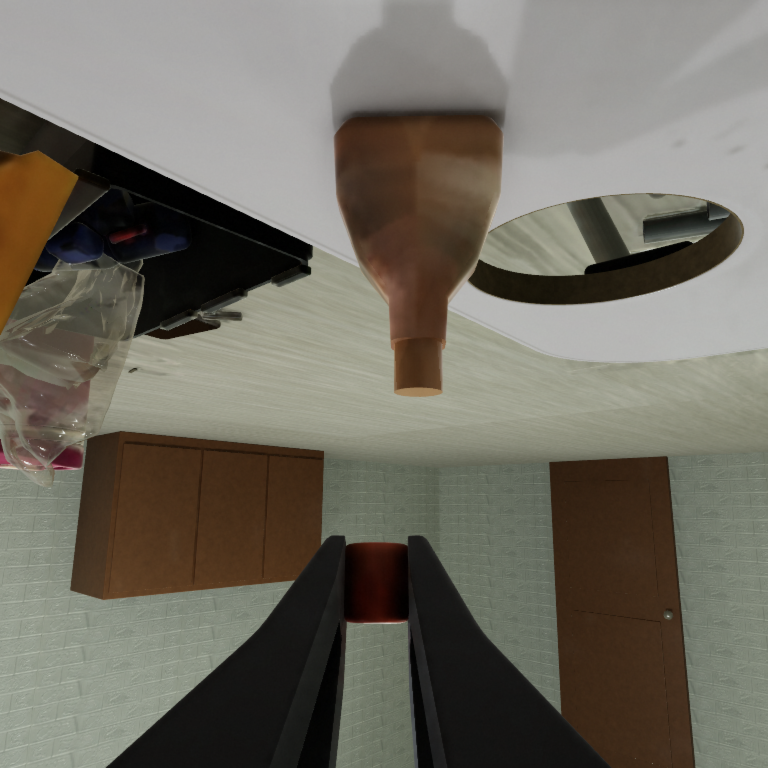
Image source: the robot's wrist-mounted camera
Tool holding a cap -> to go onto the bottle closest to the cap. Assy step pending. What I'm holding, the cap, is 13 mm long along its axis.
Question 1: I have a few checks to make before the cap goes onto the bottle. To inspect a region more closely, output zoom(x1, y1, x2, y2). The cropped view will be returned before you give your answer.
zoom(240, 310, 570, 640)
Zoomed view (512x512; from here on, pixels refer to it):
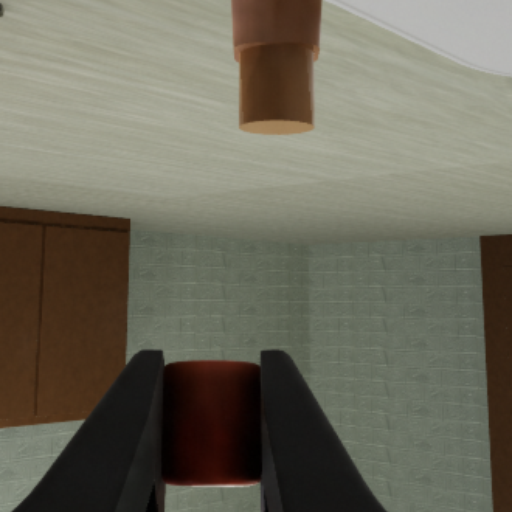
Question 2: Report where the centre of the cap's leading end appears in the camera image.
(212, 364)
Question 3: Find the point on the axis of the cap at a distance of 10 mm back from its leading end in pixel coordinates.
(211, 453)
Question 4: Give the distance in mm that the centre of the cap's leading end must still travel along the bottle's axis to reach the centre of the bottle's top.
28.3 mm
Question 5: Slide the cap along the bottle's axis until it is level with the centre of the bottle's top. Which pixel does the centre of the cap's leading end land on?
(215, 131)
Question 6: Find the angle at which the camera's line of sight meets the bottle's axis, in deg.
79 deg
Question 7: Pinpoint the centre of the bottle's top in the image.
(276, 127)
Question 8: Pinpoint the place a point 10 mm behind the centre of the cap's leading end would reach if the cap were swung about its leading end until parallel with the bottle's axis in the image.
(211, 452)
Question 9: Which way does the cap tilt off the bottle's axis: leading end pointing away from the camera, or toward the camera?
Away
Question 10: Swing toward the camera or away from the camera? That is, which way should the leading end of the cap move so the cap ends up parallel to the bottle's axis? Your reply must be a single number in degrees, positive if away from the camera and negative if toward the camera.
-9
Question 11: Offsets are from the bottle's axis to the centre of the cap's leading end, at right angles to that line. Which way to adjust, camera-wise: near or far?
Near.
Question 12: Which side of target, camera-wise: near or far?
Far.
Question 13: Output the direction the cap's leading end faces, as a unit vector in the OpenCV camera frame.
[0.00, -0.94, 0.35]
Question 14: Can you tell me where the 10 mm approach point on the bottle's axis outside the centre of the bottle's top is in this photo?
(276, 209)
